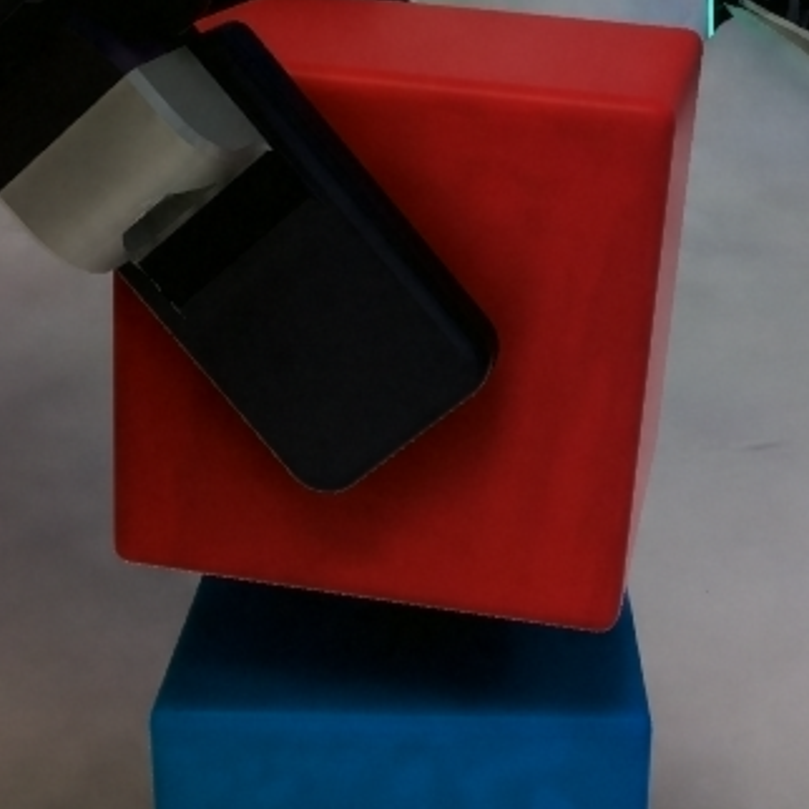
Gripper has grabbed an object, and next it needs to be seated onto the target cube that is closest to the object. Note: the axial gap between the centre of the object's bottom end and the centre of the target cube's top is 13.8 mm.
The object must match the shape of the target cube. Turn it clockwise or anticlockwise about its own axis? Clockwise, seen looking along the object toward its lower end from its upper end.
Anticlockwise

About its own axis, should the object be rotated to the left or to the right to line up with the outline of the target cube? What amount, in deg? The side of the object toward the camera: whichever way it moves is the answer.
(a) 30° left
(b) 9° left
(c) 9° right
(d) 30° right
c

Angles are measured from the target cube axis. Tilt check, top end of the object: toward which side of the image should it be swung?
Left

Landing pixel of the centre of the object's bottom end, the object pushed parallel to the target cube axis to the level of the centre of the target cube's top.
(410, 618)

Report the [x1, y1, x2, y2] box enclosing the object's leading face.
[108, 397, 655, 641]

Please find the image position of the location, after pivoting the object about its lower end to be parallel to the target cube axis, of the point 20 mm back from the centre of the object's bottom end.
(409, 323)

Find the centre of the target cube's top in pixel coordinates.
(409, 605)

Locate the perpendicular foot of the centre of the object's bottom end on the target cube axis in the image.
(409, 491)

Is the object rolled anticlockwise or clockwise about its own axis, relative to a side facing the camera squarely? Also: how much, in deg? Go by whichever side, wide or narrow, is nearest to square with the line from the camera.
Clockwise, 10°

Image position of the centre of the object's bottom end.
(410, 502)

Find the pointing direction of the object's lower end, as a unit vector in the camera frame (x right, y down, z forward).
[-0.07, 0.94, 0.35]

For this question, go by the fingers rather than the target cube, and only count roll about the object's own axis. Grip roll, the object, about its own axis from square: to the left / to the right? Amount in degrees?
0°

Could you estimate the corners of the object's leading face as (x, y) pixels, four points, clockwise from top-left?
(257, 397), (655, 449), (614, 641), (108, 566)

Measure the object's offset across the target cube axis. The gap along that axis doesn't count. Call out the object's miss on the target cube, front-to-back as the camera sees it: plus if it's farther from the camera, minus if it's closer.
-3 mm

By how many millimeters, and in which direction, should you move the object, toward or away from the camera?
3 mm away from the camera

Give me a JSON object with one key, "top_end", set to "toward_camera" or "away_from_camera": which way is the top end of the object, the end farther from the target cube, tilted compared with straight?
{"top_end": "toward_camera"}

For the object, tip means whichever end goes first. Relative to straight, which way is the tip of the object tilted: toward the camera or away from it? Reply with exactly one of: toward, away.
away

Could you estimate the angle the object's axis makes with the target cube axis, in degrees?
4°
